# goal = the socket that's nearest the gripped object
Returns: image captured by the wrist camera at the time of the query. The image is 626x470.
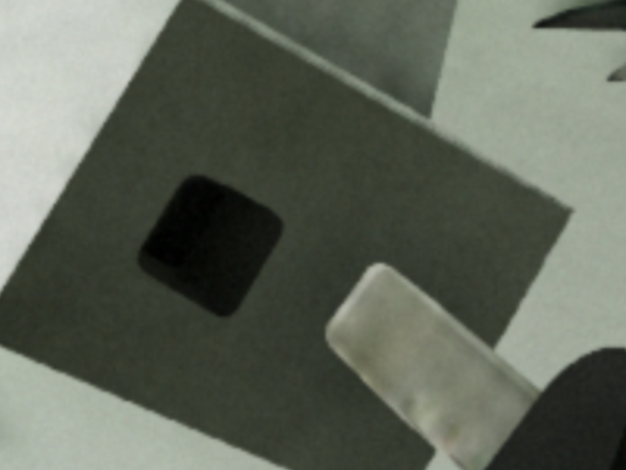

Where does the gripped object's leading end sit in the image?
(358, 303)

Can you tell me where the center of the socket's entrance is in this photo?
(210, 245)

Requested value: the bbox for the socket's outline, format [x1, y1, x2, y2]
[138, 175, 282, 317]

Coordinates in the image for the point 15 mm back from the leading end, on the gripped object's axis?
(441, 376)

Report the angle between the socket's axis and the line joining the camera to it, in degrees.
29

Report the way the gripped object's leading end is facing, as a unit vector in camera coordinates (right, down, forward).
[-0.51, -0.17, 0.85]

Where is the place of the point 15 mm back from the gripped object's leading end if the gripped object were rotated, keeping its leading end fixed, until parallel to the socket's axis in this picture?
(444, 377)

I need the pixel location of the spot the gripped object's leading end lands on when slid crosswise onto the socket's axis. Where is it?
(278, 308)

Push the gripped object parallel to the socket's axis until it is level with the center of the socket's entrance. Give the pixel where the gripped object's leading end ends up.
(285, 242)

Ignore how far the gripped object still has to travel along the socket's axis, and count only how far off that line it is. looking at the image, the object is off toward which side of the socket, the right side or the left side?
the right side

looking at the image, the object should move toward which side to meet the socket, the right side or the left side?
the left side

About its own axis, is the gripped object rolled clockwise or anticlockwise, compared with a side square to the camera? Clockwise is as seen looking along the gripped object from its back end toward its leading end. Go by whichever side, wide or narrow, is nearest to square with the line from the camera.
Anticlockwise

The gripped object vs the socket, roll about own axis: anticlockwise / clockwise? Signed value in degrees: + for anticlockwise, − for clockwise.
-7

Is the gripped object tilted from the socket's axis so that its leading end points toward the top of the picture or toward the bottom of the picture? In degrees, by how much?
0°

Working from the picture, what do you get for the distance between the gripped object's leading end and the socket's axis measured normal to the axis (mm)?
6.7
